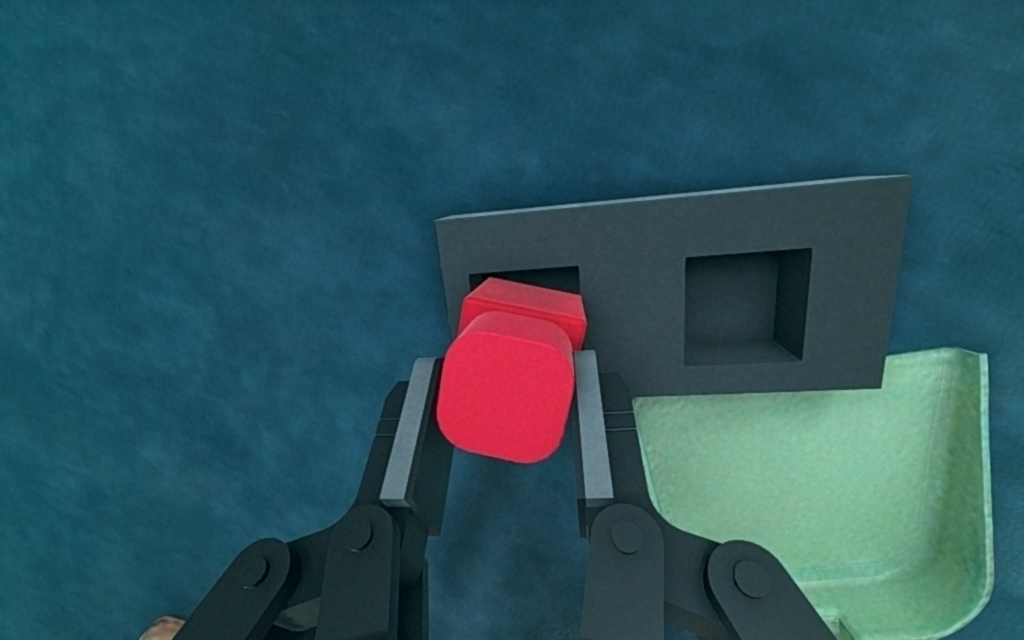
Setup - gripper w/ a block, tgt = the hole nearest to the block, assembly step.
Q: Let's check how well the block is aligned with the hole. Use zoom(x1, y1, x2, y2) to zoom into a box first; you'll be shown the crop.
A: zoom(380, 210, 670, 500)
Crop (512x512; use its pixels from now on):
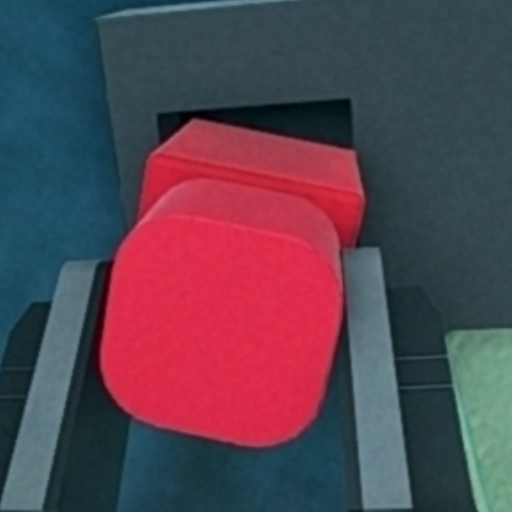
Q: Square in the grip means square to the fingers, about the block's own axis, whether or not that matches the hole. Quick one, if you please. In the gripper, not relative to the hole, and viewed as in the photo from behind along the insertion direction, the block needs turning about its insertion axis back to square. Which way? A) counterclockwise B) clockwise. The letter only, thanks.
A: A
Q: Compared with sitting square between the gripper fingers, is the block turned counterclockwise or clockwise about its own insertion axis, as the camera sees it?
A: Clockwise
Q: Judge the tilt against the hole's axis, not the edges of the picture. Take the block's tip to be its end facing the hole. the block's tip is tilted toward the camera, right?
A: no
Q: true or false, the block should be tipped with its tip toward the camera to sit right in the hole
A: true
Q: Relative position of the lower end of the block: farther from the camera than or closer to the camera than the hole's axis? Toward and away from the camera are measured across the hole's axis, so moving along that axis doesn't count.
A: Farther
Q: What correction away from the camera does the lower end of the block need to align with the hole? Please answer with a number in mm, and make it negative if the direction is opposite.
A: -1.6
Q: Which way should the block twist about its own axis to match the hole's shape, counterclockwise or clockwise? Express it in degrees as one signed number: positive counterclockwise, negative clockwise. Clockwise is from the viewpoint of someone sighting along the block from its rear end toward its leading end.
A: 15
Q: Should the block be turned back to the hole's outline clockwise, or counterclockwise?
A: counterclockwise
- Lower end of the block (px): [257, 213]
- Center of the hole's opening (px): [260, 199]
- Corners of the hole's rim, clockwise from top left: [155, 112], [351, 97], [362, 283], [178, 291]
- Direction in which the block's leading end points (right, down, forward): [0.11, -0.23, 0.97]
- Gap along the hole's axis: 4.0 mm
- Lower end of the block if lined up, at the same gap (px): [258, 206]
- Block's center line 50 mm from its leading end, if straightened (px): [224, 334]
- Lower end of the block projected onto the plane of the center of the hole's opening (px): [259, 207]
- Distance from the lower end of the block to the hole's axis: 1.6 mm
